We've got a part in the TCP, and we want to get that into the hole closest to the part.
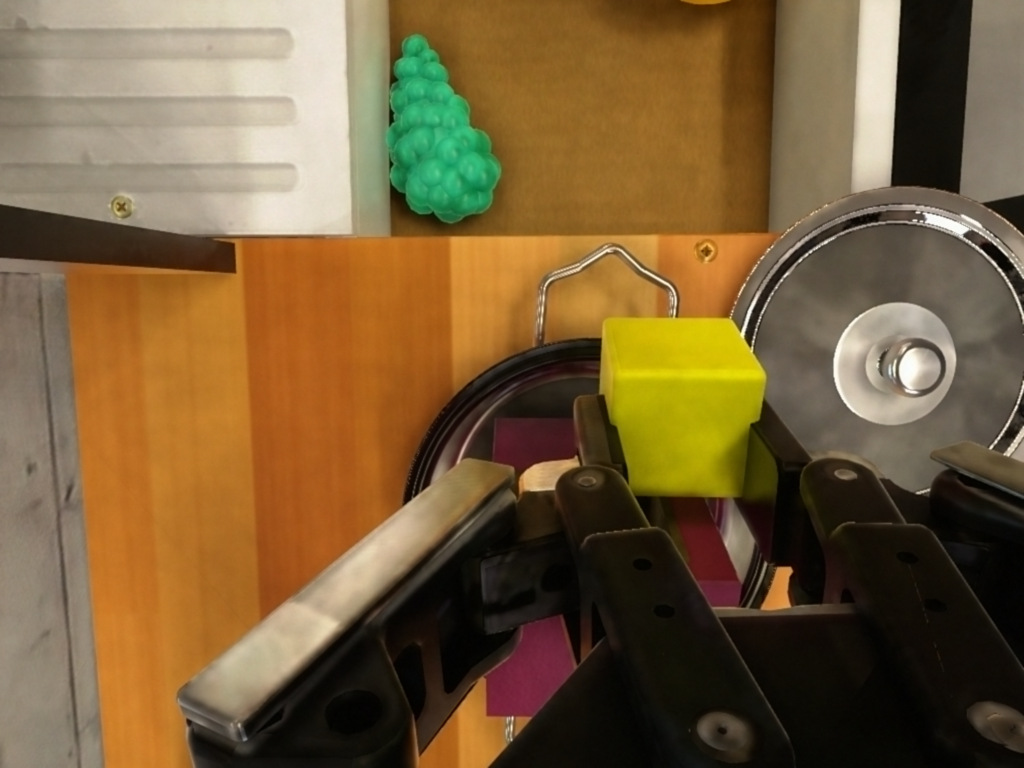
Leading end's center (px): (666, 461)
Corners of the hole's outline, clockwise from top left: (519, 474), (652, 475), (678, 558), (520, 556)
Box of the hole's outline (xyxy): [519, 474, 678, 558]
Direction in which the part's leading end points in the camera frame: [0.01, 0.90, 0.45]
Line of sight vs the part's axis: 58°
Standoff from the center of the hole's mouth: 9.1 mm
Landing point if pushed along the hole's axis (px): (663, 496)
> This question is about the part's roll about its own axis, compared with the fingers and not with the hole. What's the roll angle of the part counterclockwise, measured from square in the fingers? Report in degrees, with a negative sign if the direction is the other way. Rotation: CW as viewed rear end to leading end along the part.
-1
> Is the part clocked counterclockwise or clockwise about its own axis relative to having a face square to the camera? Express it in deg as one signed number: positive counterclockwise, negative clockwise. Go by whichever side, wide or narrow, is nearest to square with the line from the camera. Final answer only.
12
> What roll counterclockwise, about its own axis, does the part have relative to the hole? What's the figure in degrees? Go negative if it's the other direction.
-2
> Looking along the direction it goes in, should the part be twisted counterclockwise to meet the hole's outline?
Yes.
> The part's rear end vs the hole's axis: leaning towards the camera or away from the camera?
Towards
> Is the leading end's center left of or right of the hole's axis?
Right
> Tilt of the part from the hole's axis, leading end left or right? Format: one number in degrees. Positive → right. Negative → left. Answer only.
0
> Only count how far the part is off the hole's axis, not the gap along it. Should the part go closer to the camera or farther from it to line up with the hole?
Closer
